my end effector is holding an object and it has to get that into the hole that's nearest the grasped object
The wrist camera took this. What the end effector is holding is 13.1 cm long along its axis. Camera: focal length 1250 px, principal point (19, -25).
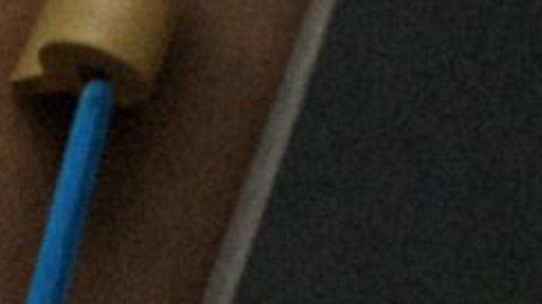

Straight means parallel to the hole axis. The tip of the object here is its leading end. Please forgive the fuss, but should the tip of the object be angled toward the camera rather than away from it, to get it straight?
Yes
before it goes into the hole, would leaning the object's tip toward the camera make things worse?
no
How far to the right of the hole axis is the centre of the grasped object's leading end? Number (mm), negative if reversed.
1.9
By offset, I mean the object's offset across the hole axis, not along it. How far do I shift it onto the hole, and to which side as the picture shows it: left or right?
1.9 mm to the left
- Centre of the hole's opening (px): (92, 75)
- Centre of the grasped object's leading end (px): (100, 84)
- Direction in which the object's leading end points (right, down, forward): [0.25, -0.78, 0.57]
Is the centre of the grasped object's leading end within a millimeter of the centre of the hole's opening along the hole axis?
Yes
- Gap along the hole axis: 0.7 mm
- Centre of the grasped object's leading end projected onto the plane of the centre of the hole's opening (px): (102, 80)
